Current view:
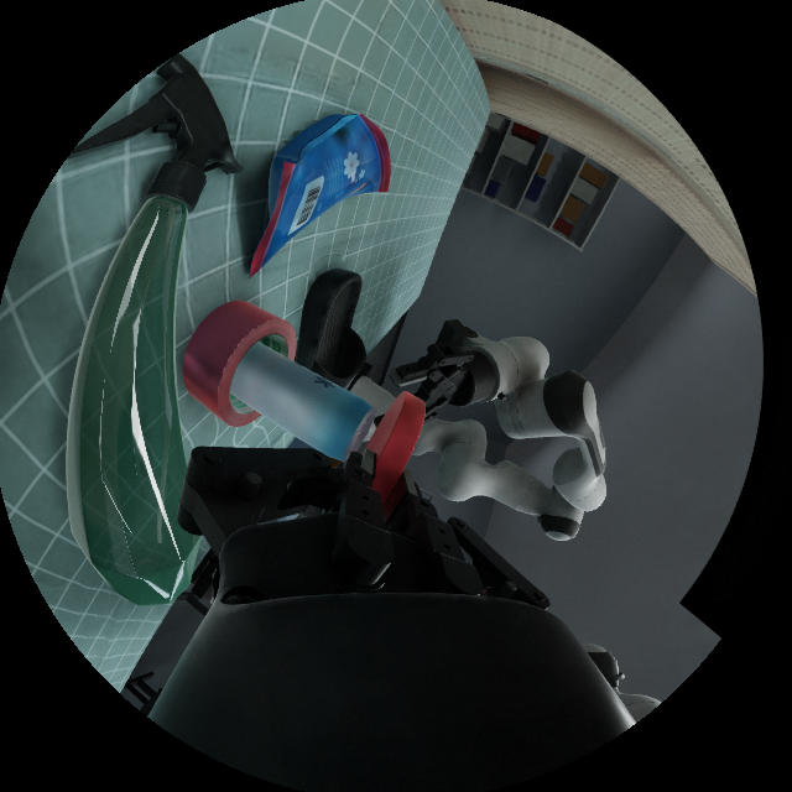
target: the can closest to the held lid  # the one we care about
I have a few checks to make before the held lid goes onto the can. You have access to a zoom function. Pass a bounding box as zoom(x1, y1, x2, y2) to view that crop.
zoom(280, 330, 490, 540)
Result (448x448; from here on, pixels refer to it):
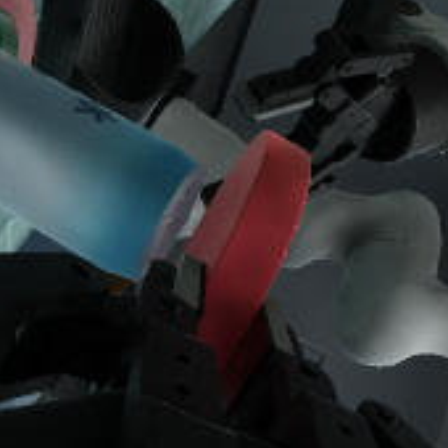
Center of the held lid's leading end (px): (193, 259)
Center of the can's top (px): (174, 227)
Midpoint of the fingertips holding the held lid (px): (211, 315)
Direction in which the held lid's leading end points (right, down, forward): [-0.87, -0.49, -0.10]
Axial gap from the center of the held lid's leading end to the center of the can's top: 12.5 mm
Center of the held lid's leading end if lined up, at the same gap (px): (205, 244)
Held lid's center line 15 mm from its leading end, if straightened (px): (234, 281)
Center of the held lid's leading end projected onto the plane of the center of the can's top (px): (159, 240)
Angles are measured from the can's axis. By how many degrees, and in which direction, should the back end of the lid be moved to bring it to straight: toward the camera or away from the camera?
10°, toward the camera
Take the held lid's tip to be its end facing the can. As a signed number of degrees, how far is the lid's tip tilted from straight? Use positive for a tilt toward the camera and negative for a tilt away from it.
+10°
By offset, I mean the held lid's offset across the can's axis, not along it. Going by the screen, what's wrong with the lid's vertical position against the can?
It's low
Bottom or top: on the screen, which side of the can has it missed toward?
bottom
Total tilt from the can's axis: 10°
